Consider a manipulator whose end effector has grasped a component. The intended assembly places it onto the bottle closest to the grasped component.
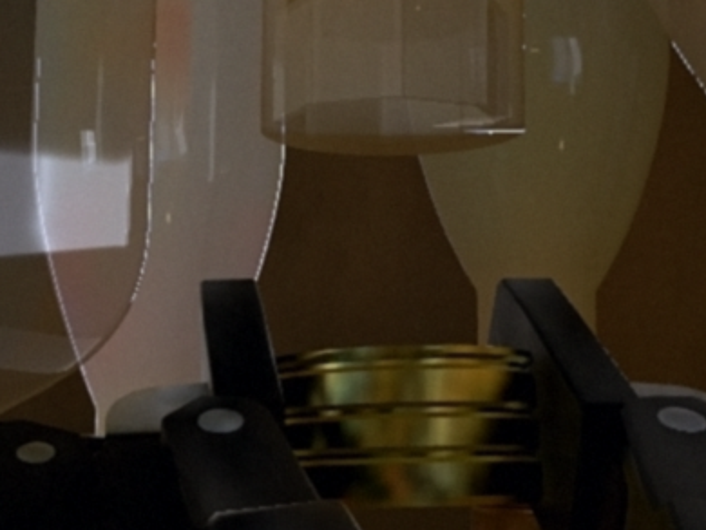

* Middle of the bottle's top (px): [390, 131]
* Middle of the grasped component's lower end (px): [390, 359]
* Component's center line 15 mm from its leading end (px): [398, 482]
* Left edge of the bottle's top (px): [259, 132]
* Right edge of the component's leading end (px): [532, 354]
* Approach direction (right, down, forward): [0.03, -0.99, 0.14]
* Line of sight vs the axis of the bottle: 78 deg
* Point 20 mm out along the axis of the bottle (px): [389, 292]
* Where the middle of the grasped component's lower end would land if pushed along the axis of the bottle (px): [391, 139]
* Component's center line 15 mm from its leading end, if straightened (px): [390, 482]
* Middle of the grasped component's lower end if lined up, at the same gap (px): [389, 358]
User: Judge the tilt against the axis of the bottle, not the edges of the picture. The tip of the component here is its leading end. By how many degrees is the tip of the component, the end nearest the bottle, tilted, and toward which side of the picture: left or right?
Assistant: 4° to the left
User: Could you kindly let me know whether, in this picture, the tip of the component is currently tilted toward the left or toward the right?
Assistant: The tip is tilted toward the left.
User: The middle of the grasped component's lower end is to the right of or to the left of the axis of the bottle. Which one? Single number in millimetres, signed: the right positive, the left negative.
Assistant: 0.2
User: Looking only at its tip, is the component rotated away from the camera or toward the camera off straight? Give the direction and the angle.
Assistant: Away from the camera, 4°
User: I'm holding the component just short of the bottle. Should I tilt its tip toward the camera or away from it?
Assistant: Toward the camera.
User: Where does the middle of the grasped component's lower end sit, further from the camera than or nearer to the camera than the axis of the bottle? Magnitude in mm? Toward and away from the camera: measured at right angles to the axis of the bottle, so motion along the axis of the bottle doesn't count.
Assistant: Further, 4.9 mm
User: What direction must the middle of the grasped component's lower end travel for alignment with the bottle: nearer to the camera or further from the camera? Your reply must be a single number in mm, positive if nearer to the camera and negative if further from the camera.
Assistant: 4.9
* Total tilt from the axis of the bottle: 5 deg
